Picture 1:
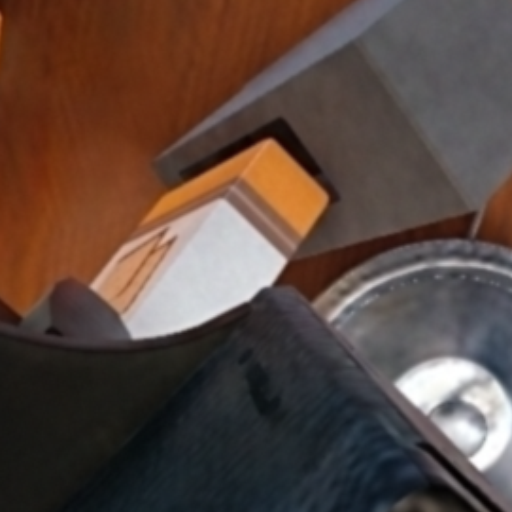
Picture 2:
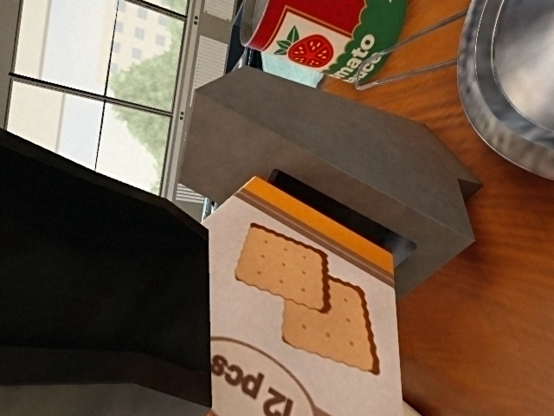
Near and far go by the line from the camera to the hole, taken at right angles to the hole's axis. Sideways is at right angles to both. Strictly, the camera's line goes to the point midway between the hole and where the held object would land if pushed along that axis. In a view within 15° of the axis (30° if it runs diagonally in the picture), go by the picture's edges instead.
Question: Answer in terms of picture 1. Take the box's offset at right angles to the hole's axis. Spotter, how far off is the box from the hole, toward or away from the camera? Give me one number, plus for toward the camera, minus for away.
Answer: +5.6 mm
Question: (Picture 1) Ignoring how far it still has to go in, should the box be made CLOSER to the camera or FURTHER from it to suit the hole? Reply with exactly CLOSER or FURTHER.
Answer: FURTHER
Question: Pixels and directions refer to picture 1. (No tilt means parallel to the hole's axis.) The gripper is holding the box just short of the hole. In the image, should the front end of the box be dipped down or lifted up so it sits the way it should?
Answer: down
